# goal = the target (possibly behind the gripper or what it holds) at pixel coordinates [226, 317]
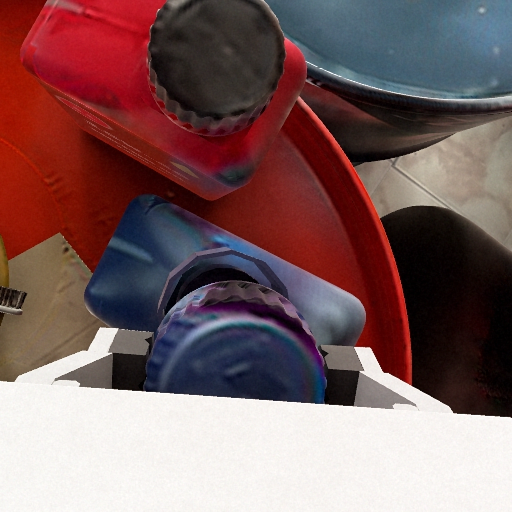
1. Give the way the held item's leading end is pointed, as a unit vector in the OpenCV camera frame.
[-0.06, -0.06, 1.00]
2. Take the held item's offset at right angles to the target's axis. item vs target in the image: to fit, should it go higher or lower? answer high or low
high
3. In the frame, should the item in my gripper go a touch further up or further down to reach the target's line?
up
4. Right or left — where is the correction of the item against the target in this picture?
Left
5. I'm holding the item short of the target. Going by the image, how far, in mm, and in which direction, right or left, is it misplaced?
1 mm, right
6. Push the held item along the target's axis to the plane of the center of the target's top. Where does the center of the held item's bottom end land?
(229,353)
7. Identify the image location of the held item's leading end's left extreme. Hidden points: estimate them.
(150,364)
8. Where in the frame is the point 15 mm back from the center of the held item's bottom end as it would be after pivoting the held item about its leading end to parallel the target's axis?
(240,376)
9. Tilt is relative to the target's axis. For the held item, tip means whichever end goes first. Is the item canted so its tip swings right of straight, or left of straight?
Right
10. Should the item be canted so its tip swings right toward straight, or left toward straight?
Left
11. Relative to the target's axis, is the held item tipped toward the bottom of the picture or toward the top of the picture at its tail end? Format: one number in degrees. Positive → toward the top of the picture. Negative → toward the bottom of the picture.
0
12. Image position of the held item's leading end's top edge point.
(233,280)
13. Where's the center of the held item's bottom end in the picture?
(233,363)
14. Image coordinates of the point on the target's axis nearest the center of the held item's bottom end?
(230,325)
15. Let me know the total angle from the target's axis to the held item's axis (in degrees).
5
